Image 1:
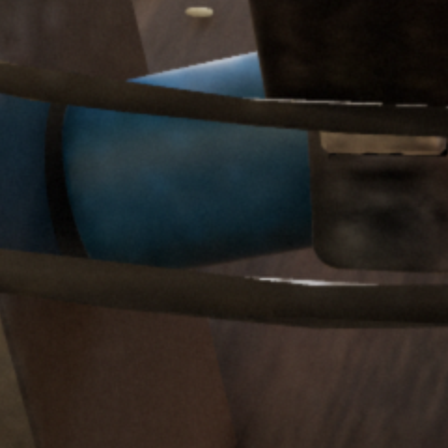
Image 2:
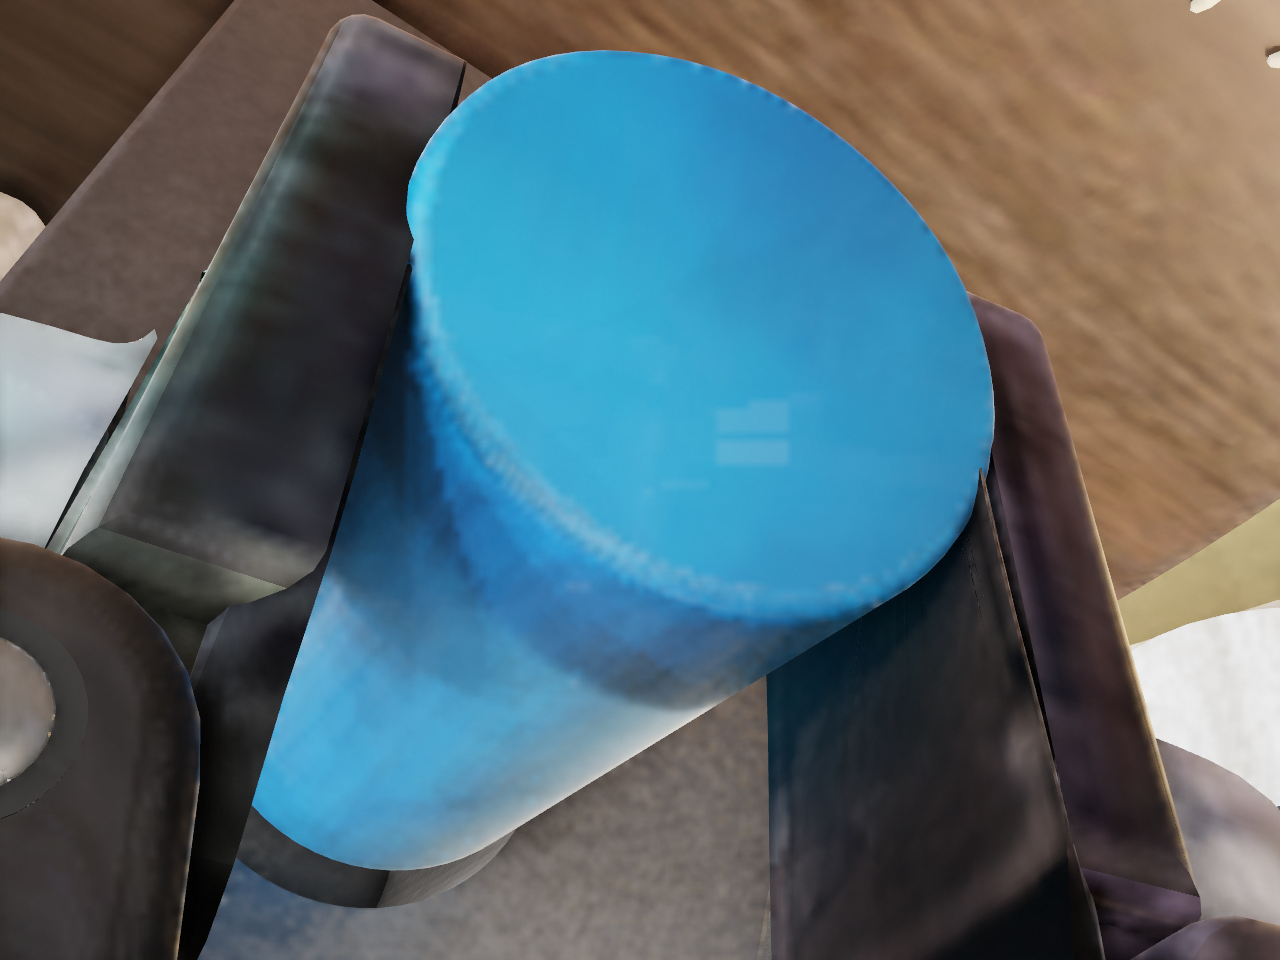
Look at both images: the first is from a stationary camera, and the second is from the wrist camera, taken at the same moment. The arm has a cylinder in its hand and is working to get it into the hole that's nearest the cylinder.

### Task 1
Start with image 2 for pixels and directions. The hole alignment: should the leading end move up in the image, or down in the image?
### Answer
Down
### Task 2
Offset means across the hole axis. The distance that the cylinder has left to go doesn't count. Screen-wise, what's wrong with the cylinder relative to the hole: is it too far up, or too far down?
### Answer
It's too far up on the screen.
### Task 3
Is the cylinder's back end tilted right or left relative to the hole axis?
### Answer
Left
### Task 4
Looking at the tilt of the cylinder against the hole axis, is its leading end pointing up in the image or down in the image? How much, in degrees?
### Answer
5° up
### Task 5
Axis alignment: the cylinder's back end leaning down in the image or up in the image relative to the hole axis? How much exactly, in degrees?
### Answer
5° down
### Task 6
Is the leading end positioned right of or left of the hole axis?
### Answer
Right
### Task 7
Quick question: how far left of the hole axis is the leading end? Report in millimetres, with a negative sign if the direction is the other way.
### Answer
-1
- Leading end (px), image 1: (96, 187)
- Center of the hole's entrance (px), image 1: (80, 174)
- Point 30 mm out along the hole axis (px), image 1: (268, 163)
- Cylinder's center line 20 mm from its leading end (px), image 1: (219, 163)
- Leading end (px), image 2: (395, 684)
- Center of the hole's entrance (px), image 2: (368, 710)
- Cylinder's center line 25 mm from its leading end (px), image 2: (494, 574)
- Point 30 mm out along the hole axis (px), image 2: (528, 555)
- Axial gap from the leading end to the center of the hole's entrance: 2 mm
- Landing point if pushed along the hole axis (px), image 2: (385, 694)
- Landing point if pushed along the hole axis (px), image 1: (81, 188)
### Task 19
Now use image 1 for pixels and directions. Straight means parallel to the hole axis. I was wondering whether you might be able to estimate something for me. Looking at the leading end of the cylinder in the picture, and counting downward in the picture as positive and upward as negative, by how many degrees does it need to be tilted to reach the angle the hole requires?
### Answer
-7°
